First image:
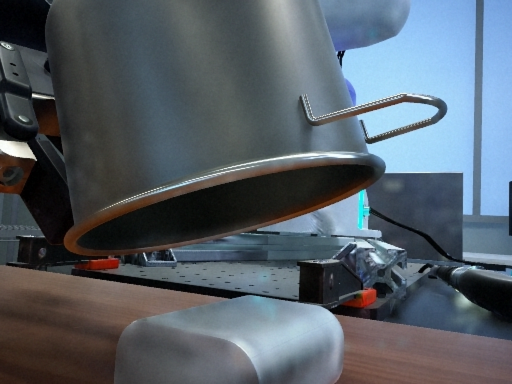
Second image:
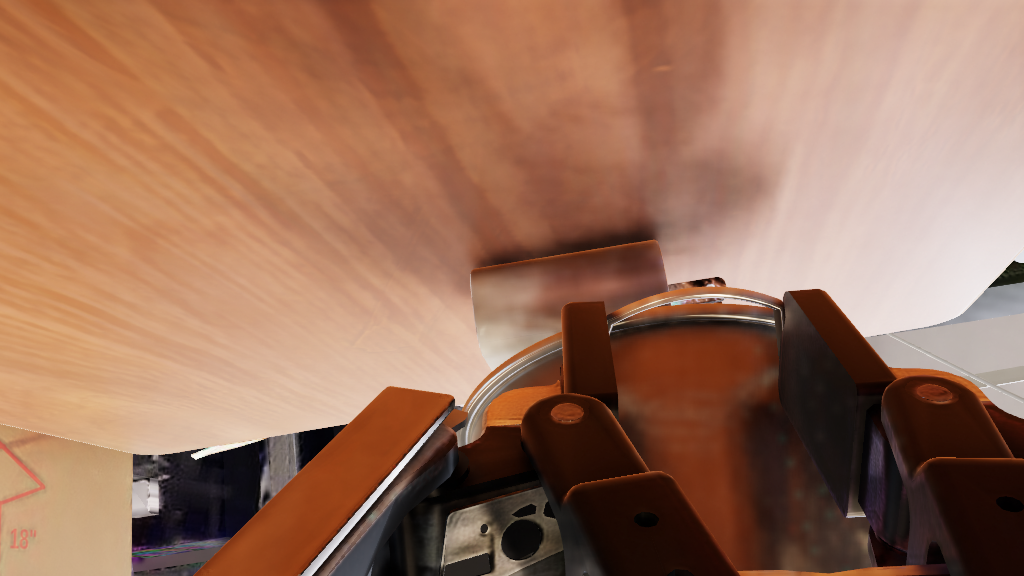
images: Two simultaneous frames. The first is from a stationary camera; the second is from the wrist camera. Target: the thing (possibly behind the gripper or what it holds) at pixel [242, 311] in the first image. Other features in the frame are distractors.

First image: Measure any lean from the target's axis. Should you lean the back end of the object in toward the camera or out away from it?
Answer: toward

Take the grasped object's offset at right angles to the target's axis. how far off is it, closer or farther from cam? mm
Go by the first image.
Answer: farther, 23.6 mm

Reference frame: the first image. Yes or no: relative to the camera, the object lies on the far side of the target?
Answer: Yes

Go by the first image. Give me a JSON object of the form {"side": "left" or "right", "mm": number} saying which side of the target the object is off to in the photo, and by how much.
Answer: {"side": "left", "mm": 4.7}

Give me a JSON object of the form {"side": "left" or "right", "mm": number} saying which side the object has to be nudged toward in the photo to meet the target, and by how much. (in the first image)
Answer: {"side": "right", "mm": 4.7}

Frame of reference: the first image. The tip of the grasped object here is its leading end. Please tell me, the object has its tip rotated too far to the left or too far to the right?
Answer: Too far to the right.

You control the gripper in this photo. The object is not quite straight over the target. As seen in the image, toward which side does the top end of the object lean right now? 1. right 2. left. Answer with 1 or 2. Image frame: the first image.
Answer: 2
